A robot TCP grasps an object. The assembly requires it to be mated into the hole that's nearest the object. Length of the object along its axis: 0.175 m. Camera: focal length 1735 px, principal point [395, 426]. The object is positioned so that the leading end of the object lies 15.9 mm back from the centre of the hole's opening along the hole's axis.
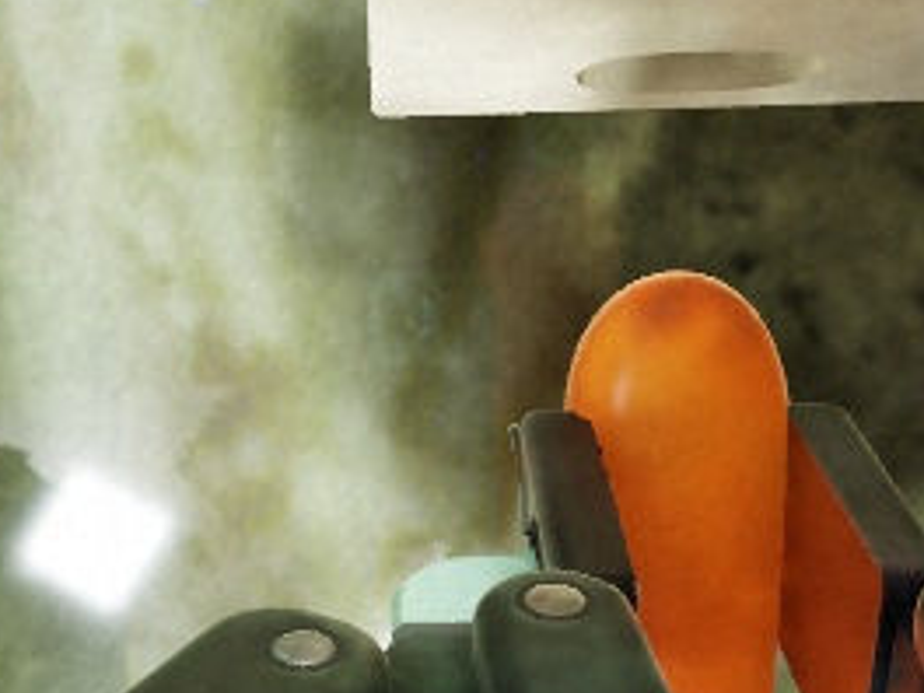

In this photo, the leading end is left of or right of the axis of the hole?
Left

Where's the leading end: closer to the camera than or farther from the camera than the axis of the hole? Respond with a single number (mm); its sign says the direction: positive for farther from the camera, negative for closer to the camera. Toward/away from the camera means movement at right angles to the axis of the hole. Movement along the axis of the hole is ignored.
12

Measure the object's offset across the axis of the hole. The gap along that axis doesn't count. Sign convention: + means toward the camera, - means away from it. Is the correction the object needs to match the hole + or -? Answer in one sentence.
The correction is +.

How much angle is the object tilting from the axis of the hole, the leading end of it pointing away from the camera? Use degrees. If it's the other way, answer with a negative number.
-5.1

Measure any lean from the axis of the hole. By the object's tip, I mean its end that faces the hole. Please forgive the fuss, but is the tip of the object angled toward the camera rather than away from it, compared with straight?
Yes
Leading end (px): [673, 271]
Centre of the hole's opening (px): [699, 72]
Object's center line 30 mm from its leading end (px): [685, 581]
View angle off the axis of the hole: 74.6°
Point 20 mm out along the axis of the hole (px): [709, 292]
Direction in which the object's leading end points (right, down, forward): [-0.04, -1.00, -0.01]
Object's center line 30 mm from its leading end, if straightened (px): [687, 582]
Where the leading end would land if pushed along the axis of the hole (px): [666, 109]
